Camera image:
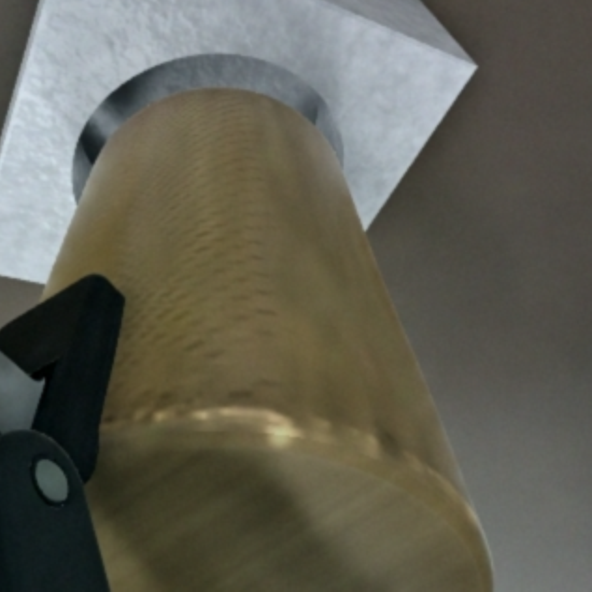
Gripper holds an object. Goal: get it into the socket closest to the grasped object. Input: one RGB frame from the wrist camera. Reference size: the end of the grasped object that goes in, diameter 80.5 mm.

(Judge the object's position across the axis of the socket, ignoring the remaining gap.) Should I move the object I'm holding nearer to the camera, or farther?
I should move it nearer.

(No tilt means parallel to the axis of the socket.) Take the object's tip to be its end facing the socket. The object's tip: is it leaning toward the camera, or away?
away

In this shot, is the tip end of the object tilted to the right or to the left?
It's tilted to the right.
